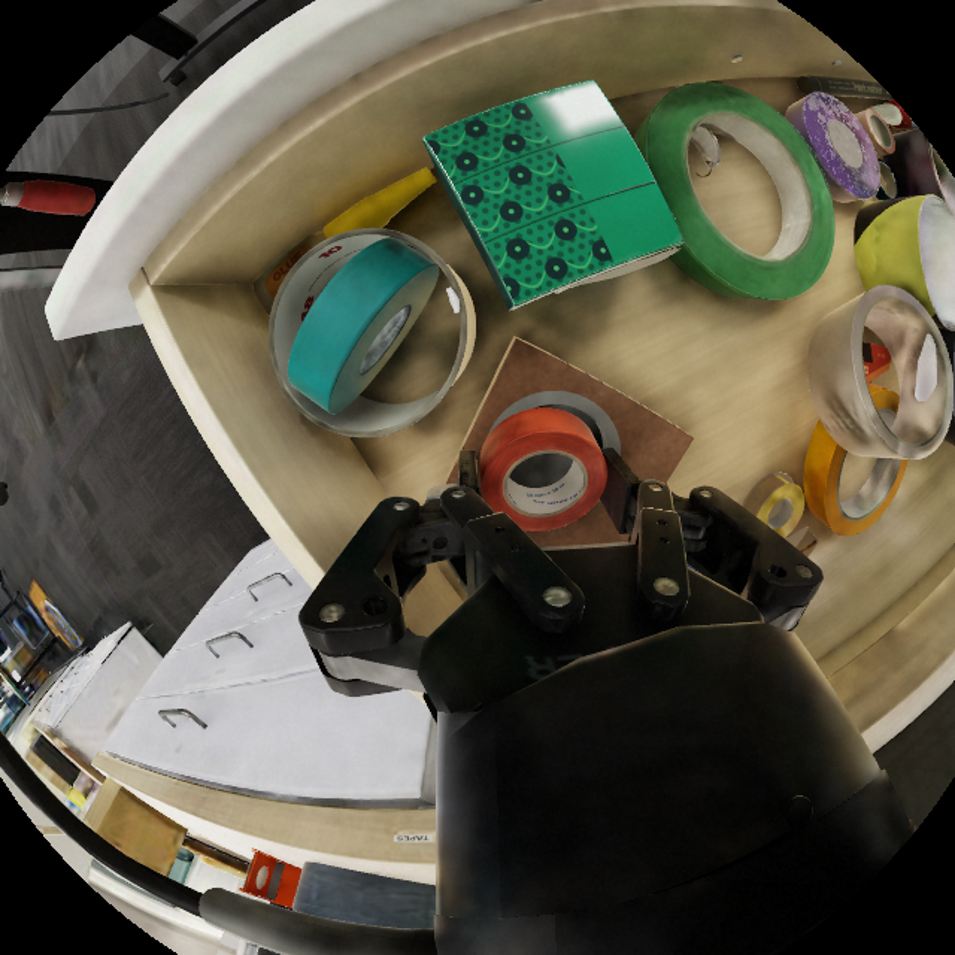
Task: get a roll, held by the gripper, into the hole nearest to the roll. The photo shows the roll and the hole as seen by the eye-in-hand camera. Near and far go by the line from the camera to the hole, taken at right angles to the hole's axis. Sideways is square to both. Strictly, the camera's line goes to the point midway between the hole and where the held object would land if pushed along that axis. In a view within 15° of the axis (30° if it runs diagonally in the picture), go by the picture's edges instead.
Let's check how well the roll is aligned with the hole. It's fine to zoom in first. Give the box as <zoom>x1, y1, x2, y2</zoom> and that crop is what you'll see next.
<zoom>400, 350, 670, 620</zoom>
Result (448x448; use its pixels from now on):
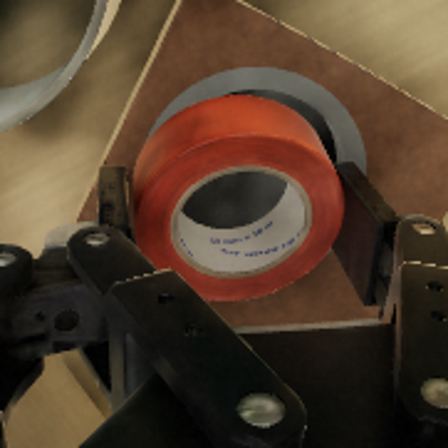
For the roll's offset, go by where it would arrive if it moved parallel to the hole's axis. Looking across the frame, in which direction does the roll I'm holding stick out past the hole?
To the left.
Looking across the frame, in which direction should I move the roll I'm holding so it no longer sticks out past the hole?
To the right.
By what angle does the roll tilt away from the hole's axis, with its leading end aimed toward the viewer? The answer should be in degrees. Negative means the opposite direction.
14.2
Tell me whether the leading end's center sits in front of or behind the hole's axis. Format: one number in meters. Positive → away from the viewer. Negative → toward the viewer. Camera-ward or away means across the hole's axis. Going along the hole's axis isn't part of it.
-0.0060
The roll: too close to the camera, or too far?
Too close
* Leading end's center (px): (230, 181)
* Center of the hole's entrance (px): (254, 183)
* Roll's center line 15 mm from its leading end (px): (239, 216)
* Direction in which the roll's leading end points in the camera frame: [-0.02, -0.61, 0.79]
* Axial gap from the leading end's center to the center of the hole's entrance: 0.0080 m
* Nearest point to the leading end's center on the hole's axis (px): (258, 194)
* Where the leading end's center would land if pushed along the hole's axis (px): (227, 171)
